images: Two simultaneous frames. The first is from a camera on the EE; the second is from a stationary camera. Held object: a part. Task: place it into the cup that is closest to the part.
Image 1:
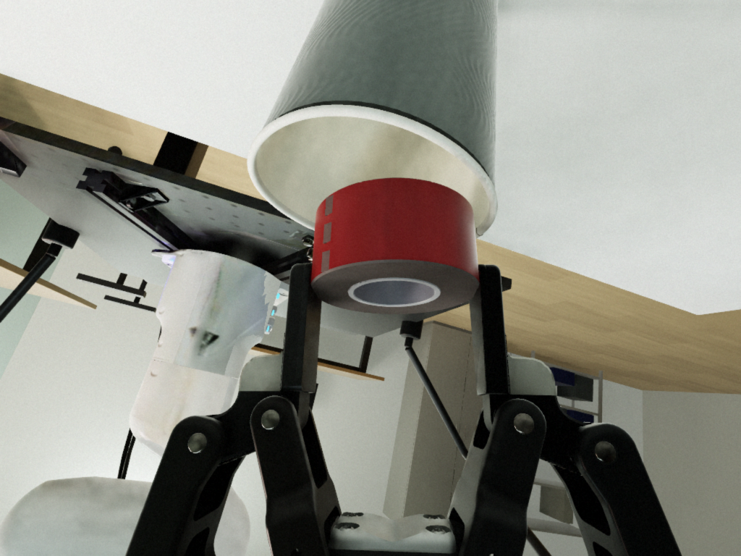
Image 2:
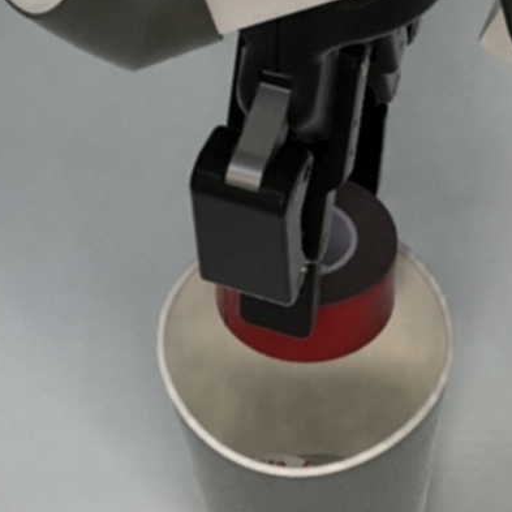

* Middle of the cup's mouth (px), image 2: [305, 342]
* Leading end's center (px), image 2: [304, 295]
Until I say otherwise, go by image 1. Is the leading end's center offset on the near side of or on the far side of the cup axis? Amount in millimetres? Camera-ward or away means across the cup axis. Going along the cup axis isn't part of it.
5 mm to the near side
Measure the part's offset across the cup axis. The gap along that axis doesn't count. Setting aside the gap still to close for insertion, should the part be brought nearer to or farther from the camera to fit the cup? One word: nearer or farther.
farther
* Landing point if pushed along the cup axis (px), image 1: [397, 199]
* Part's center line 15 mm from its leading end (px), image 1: [393, 263]
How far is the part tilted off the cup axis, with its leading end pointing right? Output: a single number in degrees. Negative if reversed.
-10.5
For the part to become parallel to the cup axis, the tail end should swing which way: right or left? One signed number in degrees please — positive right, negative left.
-10.5
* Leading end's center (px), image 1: [393, 222]
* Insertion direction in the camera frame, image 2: [-0.02, 0.47, 0.88]
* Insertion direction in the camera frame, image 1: [0.20, -0.93, 0.31]
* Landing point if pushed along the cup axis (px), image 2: [305, 310]
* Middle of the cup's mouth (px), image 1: [369, 200]
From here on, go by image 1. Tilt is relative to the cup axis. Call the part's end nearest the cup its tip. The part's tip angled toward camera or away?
away
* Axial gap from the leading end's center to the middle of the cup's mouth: 9 mm
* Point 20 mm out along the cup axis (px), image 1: [357, 251]
